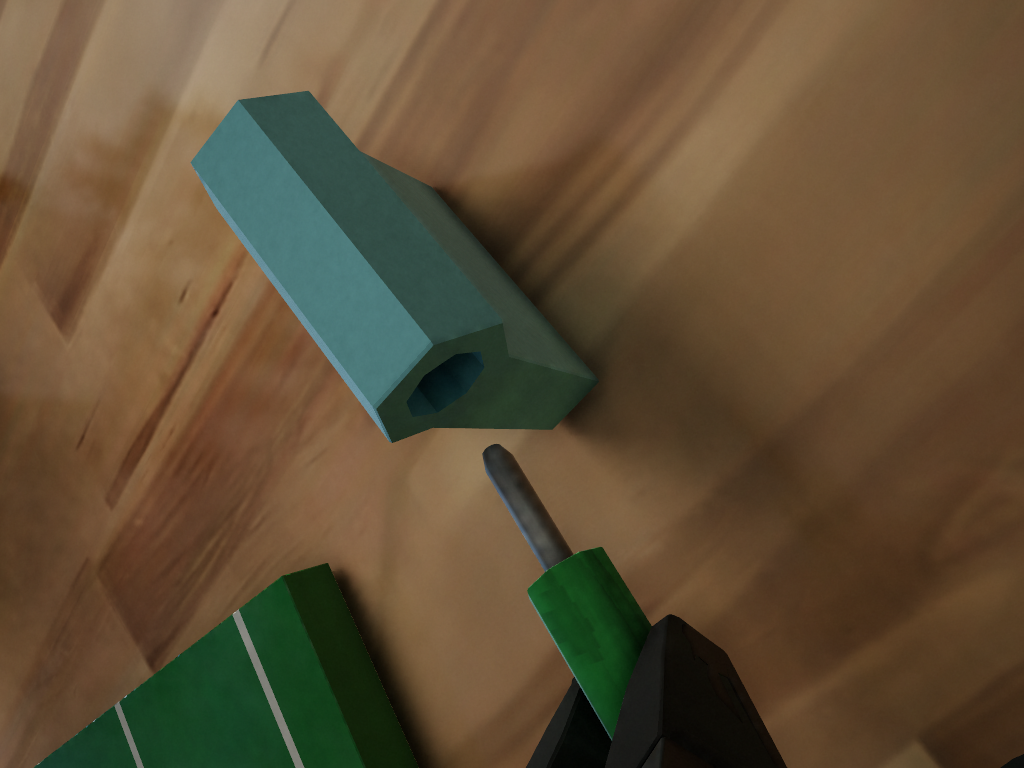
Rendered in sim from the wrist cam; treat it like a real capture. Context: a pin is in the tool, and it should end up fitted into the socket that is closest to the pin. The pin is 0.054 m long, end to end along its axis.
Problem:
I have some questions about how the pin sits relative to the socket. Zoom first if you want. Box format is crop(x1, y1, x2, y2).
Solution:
crop(340, 270, 790, 720)
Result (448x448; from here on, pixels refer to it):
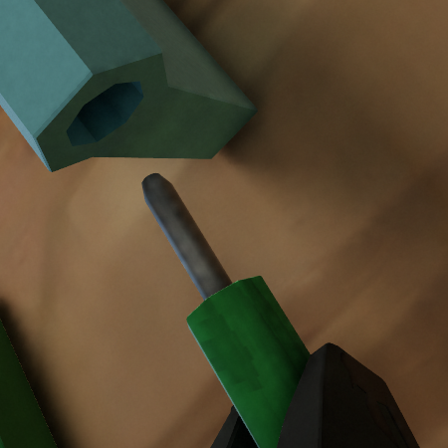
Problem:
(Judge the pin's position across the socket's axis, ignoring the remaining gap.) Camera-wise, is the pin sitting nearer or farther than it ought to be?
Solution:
farther
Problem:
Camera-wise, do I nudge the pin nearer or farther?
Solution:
nearer
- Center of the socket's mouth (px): [105, 113]
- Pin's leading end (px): [149, 177]
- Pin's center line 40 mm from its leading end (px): [281, 396]
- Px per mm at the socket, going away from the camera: 2.7
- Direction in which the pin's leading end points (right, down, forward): [-0.49, -0.78, 0.40]
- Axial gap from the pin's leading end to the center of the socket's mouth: 9 mm
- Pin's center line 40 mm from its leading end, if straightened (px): [307, 378]
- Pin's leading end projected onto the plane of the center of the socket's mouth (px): [117, 137]
